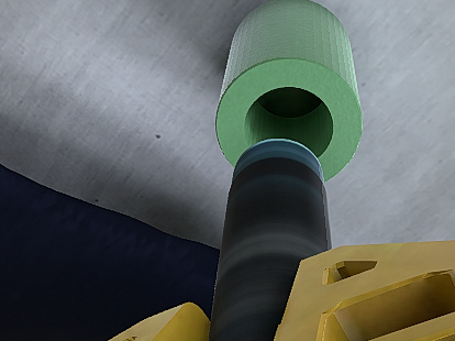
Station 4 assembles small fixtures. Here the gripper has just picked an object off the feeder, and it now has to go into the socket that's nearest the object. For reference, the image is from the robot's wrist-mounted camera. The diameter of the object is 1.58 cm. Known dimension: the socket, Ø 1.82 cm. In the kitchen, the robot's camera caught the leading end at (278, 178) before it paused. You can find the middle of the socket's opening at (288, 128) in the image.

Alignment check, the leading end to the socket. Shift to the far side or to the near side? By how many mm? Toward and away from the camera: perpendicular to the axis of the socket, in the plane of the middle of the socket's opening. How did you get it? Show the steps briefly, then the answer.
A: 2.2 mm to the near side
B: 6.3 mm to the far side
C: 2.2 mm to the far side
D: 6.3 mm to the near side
Leading end at (278, 178), socket at (288, 128)
Gap along the axis ≈ 31.1 mm
Pushed straight in, it lands at (281, 100)
Its miss has a component of 28.5 px to the near side
Scale that way ≈ 4.55 px/mm
Offset = 28.5 / 4.55 = 6.3 mm
Answer: B

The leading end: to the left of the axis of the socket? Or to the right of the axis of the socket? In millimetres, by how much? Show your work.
Leading end at (278, 178), socket at (288, 128)
Gap along the axis ≈ 31.1 mm
Pushed straight in, it lands at (281, 100)
Its miss has a component of 7.8 px left
Scale that way ≈ 4.96 px/mm
Offset = 7.8 / 4.96 = 1.6 mm
Answer: 1.6 mm left
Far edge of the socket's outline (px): (287, 167)
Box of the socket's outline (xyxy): [244, 86, 333, 167]
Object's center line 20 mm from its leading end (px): (276, 250)
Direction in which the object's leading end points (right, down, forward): [0.02, -0.57, 0.82]
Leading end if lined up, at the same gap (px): (286, 211)
